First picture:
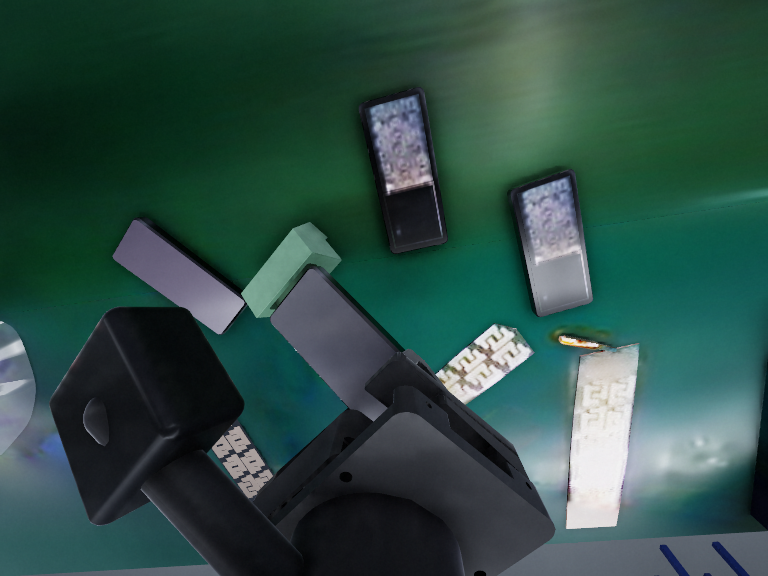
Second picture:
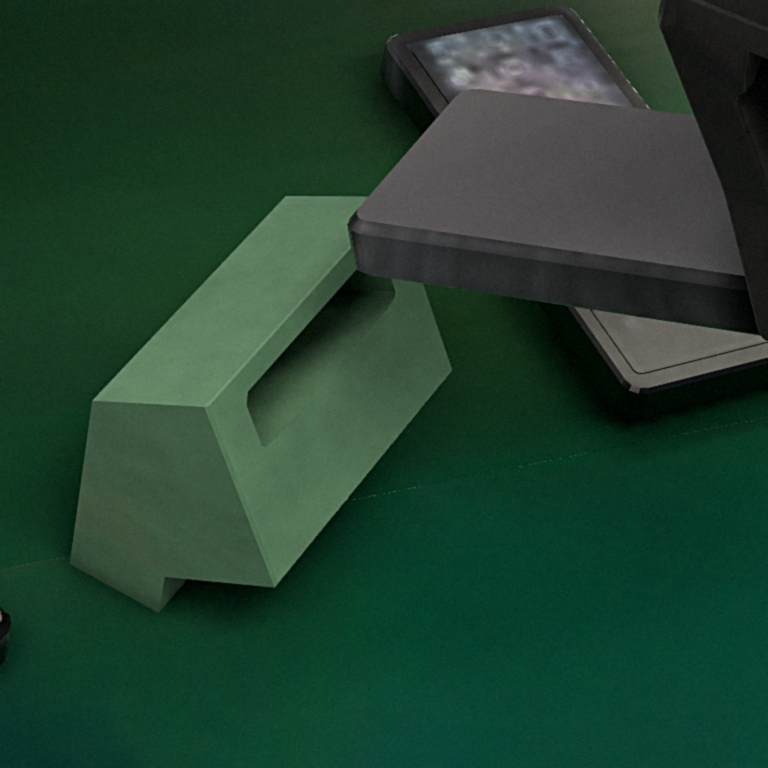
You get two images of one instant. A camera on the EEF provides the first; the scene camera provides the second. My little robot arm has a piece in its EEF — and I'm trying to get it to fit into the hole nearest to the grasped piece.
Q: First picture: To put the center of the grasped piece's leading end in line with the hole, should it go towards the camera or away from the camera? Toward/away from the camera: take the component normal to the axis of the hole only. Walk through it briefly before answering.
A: The first picture: leading end at (292, 291), hole at (293, 287)
The second picture: leading end at (404, 176), hole at (323, 345)
Let g be the gap along the axis, d the offset away from the first picture's camera, and s the offset to the right in the first picture
s ≈ -2.1 mm
In the first picture it looks 2.2 mm out along the axis: 0.88 g + 0.48 d = 2.2
In the second picture it looks -32.9 mm across the axis (down is positive): 1.0 d - 0.08 s = -32.9
Solving: g = 20.5 mm, d = -33.1 mm
So: away
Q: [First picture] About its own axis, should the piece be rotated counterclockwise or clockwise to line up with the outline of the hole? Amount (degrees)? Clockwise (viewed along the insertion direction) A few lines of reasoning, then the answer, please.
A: Across its leading end, its midline runs from (272, 317) to (314, 264)
Matched to the hole, that would run from (272, 317) to (313, 264)
So it's rolled about 1° clockwise
So: counterclockwise, 1°
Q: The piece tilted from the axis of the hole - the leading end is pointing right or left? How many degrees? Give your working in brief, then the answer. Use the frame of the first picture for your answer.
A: Leading end at (292, 291)
50 mm back along its center line: (342, 343)
If it were straight, that would be at (333, 348)
The difference has a component of 9.7 px right
At about 1.58 px/mm, that's 9.7 / 1.58 = 6.1 mm
Its back end leans asin(6.1 / 50) = 7° that way, so its leading end points left
So: left, 7°
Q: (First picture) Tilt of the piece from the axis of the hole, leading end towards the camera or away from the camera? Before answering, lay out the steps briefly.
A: If it were straight, the piece would be seen about 62° from end-on
It's seen about 69° from end-on
Its back end leans 69 - 62 = 7° away from the camera, so its leading end points towards the camera
So: towards
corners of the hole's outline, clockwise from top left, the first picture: (308, 262), (318, 264), (279, 309), (268, 309)
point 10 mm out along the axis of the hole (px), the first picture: (299, 296)
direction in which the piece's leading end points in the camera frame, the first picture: [-0.71, -0.69, 0.17]
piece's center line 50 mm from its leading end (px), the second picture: (646, 209)
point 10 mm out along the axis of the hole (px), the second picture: (365, 347)
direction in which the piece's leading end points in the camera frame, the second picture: [-0.89, -0.15, 0.44]
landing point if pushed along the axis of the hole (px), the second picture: (315, 175)
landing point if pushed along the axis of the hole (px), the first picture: (277, 270)
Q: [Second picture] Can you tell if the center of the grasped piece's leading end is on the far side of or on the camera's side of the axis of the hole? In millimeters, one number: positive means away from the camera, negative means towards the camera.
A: -3.8
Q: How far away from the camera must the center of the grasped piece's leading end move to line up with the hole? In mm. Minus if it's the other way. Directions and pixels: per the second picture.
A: 3.8
